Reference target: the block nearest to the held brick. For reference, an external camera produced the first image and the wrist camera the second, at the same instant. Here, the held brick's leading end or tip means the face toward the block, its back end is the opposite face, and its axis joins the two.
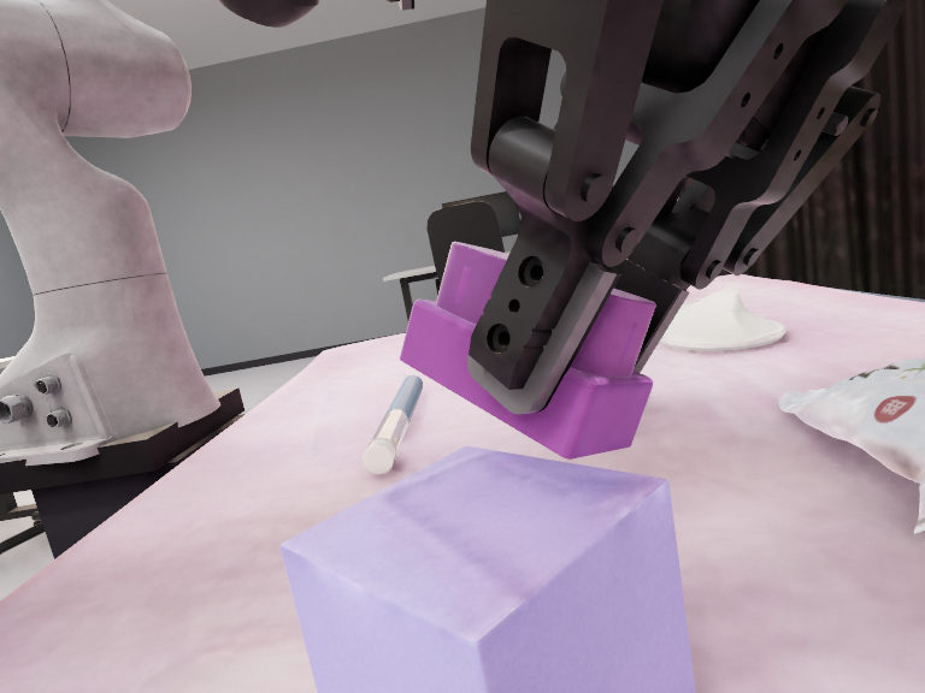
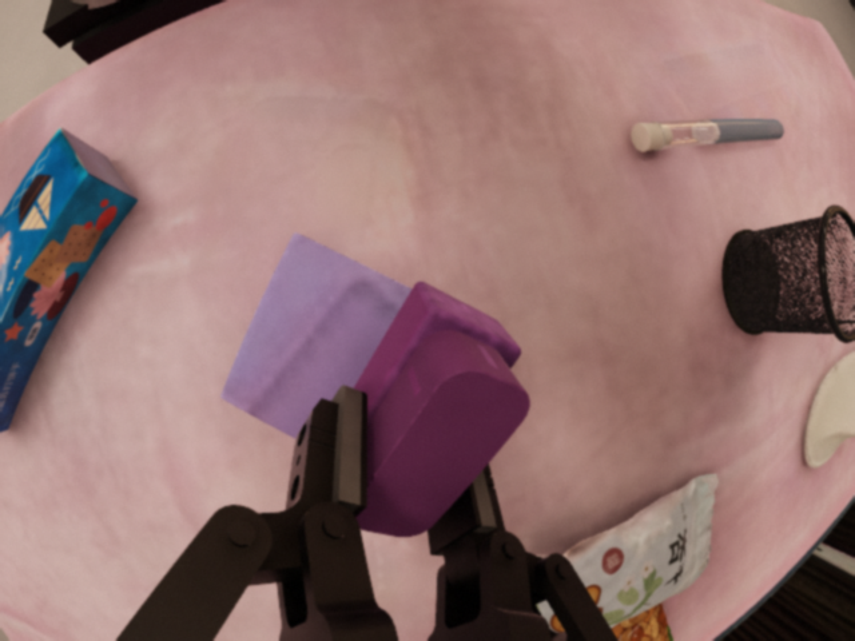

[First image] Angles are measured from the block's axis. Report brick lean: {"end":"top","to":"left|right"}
{"end":"top","to":"right"}
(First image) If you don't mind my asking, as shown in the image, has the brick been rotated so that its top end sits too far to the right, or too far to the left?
Its top end sits 26° too far to the right.
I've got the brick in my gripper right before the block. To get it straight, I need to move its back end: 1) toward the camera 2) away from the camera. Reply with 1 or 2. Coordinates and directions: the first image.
2
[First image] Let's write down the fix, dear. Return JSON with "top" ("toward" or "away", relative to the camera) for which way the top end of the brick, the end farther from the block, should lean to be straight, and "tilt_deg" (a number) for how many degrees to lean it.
{"top": "away", "tilt_deg": 4}
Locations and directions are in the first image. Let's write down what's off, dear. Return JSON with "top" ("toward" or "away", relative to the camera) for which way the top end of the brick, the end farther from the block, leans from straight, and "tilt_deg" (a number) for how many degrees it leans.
{"top": "toward", "tilt_deg": 4}
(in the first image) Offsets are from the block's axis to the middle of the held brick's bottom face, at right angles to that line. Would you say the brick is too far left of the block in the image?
No
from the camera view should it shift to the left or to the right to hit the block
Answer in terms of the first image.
to the left
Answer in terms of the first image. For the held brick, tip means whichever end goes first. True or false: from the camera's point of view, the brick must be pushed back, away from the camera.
False
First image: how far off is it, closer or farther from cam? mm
farther, 20.8 mm
